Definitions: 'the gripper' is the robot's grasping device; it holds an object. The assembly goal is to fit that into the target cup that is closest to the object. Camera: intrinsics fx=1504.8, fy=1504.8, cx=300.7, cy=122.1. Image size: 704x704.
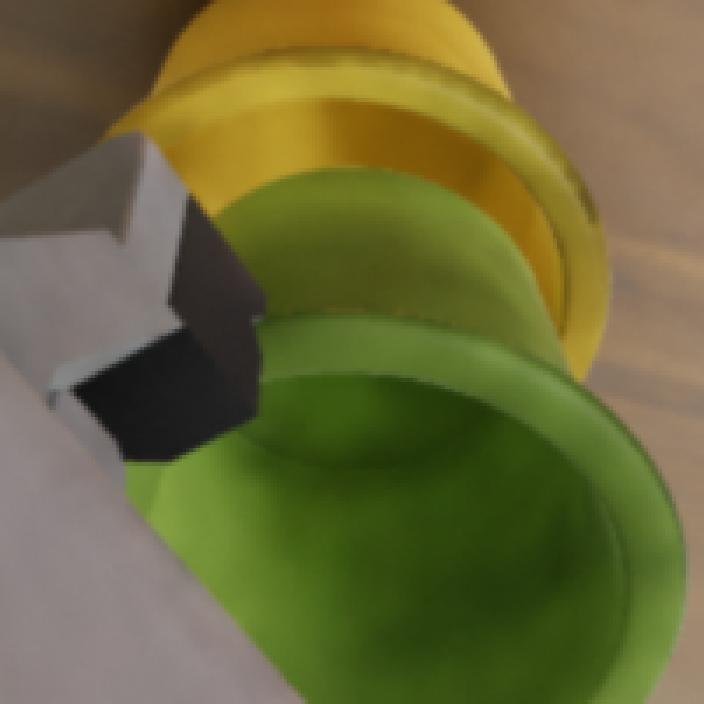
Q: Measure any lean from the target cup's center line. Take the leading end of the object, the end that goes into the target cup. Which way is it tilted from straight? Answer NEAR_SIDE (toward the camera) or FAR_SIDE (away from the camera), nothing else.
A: FAR_SIDE

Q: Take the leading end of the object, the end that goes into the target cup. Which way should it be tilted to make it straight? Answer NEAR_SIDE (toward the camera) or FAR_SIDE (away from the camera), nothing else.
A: NEAR_SIDE

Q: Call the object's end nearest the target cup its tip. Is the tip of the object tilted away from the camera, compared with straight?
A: Yes

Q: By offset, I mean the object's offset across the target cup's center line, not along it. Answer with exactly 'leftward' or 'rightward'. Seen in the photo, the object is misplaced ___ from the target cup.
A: rightward
